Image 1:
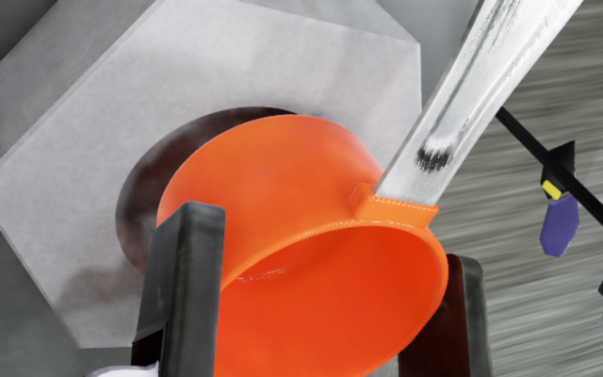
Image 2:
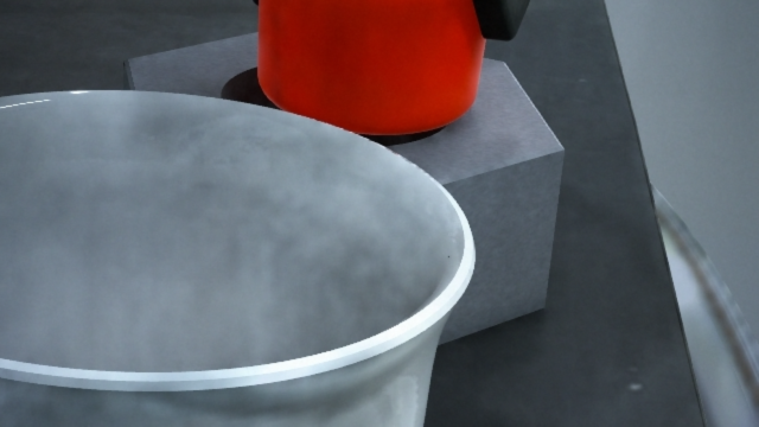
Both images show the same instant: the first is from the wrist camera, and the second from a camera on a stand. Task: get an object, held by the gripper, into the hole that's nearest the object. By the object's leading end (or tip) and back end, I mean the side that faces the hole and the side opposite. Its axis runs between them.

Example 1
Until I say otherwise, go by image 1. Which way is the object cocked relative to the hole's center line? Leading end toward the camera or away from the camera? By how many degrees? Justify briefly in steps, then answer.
Leading end at [266, 202]
30 mm back along its center line: [312, 303]
If it were straight, that would be at [311, 298]
The difference has a component of 4.7 px away from the camera
At about 3.17 px/mm, that's 4.7 / 3.17 = 1.5 mm
Its back end leans asin(1.5 / 30) = 3° that way, so its leading end points toward the camera
Answer: Toward, 3 degrees
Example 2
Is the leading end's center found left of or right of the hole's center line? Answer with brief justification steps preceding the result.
Leading end at [266, 202], hole at [237, 209]
Gap along the axis ≈ 1.9 mm
Pushed straight in, it lands at [264, 197]
Its miss has a component of 29.7 px right
Scale that way ≈ 4.39 px/mm
Offset = 29.7 / 4.39 = 6.8 mm
Answer: Right
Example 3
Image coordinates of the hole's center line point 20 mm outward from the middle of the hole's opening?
[262, 270]
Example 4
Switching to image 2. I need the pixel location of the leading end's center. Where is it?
[366, 92]
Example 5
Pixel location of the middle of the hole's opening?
[337, 101]
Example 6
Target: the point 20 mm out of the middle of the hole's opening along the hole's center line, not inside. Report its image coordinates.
[344, 19]
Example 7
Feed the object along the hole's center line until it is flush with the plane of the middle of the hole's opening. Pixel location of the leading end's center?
[365, 100]
